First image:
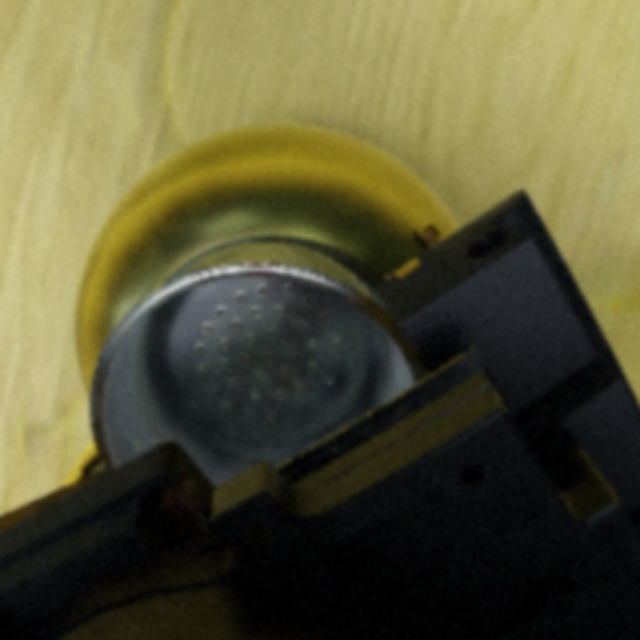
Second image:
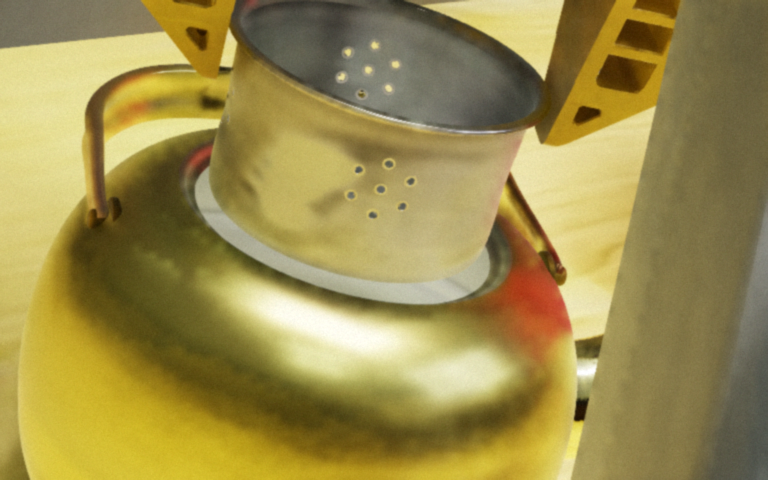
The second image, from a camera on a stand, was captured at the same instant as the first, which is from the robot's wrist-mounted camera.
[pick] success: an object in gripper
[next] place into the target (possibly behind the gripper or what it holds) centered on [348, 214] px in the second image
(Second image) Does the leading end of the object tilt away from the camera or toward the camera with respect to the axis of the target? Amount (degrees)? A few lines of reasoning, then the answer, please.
If it were straight, the object would be seen about 64° from end-on
It's seen about 65° from end-on
Its tail end leans 65 - 64 = 1° away from the camera, so its leading end points toward the camera
Final answer: 1° toward

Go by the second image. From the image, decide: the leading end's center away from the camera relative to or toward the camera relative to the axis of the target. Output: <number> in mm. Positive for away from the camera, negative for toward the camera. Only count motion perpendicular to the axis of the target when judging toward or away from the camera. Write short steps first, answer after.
The second image: leading end at (342, 220), target at (348, 214)
The first image: leading end at (266, 356), target at (275, 379)
Let g be the gap along the axis, d the offset away from the second image's camera, and s the offset to the right in the second image
s ≈ -0.8 mm
In the second image it looks -1.8 mm out along the axis: 0.9 g + 0.43 d = -1.8
In the first image it looks -6.0 mm out along the axis: 0.38 g + 0.81 d + 0.43 s = -6.0
Solving: g = 1.7 mm, d = -7.8 mm
Final answer: -7.8

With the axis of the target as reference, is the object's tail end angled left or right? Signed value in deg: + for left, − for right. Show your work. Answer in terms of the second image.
Leading end at (342, 220)
30 mm back along its center line: (376, 104)
If it were straight, that would be at (377, 104)
The difference has a component of 0.7 px left
At about 4.47 px/mm, that's 0.7 / 4.47 = 0.2 mm
Its tail end leans asin(0.2 / 30) = 0° that way
Final answer: 0

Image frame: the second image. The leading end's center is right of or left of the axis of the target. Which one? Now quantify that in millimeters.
0.8 mm left
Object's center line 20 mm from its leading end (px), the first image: (263, 386)
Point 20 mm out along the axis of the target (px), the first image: (273, 410)
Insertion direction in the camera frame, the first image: [0.04, -0.14, 0.99]
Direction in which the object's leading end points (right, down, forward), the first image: [0.03, -0.14, 0.99]
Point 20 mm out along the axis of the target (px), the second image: (371, 138)
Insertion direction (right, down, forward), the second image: [-0.26, 0.86, 0.43]
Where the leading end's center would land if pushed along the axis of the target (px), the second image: (340, 227)
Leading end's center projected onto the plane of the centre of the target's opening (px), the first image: (267, 354)
